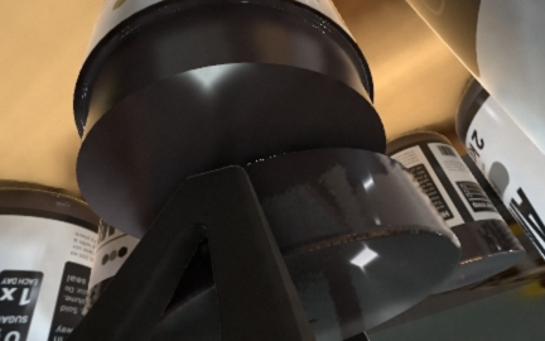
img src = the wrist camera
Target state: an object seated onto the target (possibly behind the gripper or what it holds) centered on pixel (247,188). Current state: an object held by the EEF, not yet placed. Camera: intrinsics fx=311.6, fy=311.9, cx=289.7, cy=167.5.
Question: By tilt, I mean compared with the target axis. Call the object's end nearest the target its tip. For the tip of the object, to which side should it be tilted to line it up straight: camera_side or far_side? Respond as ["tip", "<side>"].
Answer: ["tip", "camera_side"]
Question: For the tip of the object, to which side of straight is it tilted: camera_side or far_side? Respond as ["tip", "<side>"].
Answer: ["tip", "far_side"]
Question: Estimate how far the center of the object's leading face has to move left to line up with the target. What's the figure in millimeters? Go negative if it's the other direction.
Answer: 10.0
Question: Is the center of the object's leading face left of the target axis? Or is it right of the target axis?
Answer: right
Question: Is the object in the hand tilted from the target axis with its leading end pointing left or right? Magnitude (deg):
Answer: left, 4°
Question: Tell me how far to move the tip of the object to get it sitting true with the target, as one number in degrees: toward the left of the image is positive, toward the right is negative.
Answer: -4°
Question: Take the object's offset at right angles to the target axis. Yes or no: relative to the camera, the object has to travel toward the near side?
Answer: Yes
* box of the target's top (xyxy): [77, 61, 386, 250]
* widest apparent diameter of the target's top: 309 px
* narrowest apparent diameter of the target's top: 185 px
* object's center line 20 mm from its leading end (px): (307, 304)
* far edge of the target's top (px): (262, 245)
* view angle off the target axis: 56°
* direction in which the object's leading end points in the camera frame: [-0.26, -0.72, 0.64]
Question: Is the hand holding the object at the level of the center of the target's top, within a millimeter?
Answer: no
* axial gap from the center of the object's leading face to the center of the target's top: 9.6 mm
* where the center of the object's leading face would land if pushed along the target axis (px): (284, 221)
